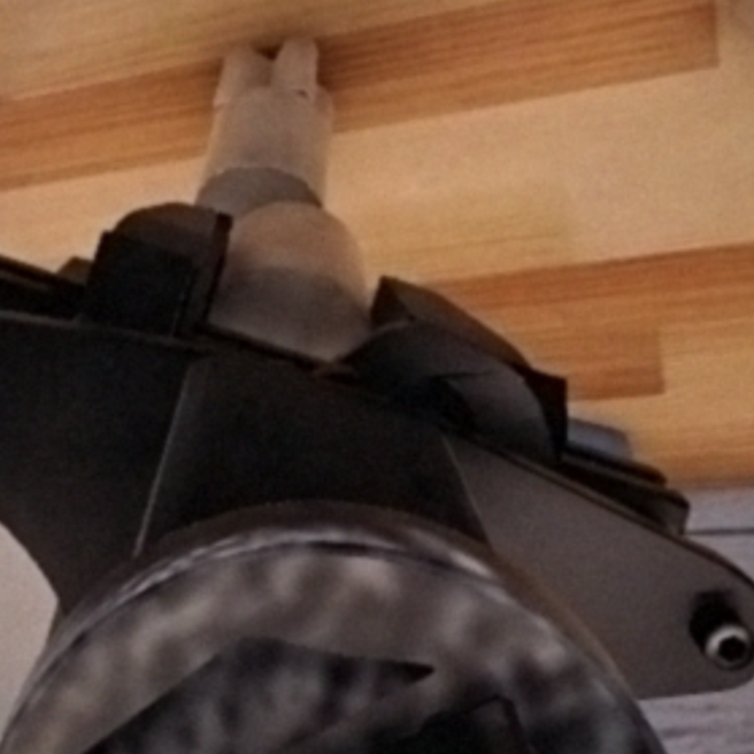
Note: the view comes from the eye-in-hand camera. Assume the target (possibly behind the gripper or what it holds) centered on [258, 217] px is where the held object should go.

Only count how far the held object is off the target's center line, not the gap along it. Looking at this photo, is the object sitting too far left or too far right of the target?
It's sitting too far right.
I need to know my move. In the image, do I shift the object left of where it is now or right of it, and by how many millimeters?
Left of it, 8.0 mm
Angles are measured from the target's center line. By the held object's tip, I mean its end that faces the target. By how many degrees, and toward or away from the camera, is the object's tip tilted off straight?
19 degrees, away from the camera.
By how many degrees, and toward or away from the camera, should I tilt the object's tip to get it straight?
19 degrees, toward the camera.
